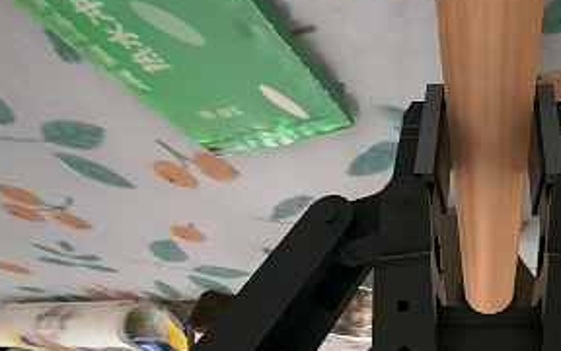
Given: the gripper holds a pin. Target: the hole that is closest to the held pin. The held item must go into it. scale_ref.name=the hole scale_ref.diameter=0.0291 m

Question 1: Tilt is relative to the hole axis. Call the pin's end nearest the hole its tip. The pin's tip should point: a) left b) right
b

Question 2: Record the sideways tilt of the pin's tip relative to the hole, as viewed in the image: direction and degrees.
Left, 3°

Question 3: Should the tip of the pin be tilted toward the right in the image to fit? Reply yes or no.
yes

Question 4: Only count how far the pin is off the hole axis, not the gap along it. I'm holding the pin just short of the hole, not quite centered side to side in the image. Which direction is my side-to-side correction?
Leftward.

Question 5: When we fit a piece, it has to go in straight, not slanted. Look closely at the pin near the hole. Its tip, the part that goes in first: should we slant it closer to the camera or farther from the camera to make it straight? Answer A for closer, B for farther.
B

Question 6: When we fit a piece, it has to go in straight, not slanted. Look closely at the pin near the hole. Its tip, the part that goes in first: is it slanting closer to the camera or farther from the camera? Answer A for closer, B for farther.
A
